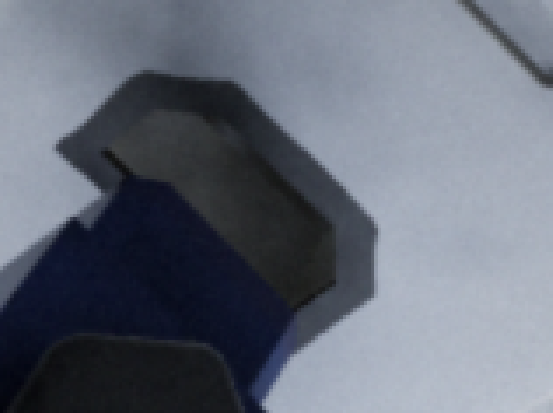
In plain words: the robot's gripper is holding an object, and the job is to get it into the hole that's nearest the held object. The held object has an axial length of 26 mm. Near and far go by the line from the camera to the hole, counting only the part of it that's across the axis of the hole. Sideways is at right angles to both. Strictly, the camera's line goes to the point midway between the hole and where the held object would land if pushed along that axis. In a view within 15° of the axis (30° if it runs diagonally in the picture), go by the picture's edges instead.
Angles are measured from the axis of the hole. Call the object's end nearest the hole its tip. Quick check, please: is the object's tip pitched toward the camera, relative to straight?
Yes

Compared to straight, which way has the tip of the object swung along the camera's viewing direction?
Toward the camera

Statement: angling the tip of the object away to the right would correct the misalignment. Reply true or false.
false

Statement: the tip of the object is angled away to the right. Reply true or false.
true

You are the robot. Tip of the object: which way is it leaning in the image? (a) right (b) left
a

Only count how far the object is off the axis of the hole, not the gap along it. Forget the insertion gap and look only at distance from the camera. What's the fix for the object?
Move it away from the camera.
